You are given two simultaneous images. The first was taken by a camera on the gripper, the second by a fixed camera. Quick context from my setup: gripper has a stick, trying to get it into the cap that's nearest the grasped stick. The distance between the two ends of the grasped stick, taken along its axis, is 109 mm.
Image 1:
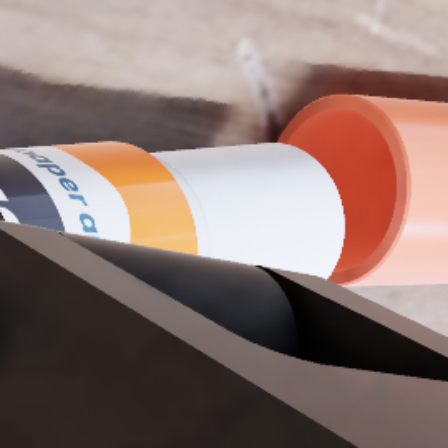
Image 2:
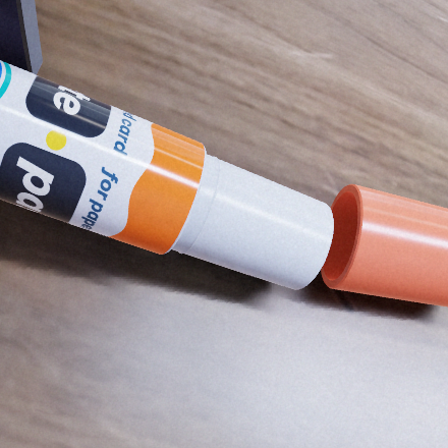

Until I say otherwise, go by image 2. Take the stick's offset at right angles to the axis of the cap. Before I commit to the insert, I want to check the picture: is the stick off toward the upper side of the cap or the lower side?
It's off toward the lower side in the picture.
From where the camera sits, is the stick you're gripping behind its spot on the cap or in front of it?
In front
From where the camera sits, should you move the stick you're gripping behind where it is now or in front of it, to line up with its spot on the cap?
Behind
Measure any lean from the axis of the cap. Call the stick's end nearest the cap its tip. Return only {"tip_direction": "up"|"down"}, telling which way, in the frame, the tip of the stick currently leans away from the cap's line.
{"tip_direction": "down"}
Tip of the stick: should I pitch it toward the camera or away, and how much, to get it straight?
Toward, 9°
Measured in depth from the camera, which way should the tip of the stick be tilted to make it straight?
Toward the camera
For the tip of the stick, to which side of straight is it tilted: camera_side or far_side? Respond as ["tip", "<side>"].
["tip", "far_side"]
